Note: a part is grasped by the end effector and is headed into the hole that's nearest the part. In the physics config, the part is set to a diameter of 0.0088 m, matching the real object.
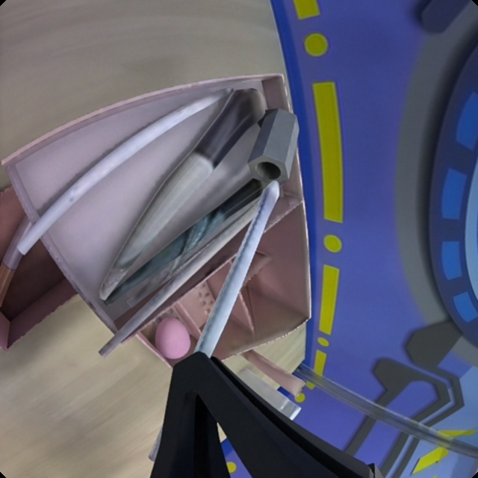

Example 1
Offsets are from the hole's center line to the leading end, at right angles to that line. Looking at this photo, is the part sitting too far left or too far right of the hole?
It's sitting too far right.

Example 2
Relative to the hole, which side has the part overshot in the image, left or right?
Right

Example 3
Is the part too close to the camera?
No.

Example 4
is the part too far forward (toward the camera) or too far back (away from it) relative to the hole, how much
too far back, 4.5 mm

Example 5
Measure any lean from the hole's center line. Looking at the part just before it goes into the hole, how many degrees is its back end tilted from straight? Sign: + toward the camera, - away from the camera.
+4°

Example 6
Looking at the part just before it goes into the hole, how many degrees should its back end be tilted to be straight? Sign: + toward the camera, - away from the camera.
-4°

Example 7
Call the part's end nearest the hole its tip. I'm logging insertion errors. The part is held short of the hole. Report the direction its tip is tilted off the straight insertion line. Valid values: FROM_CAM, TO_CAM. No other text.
FROM_CAM

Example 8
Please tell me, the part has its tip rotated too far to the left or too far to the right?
Too far to the right.
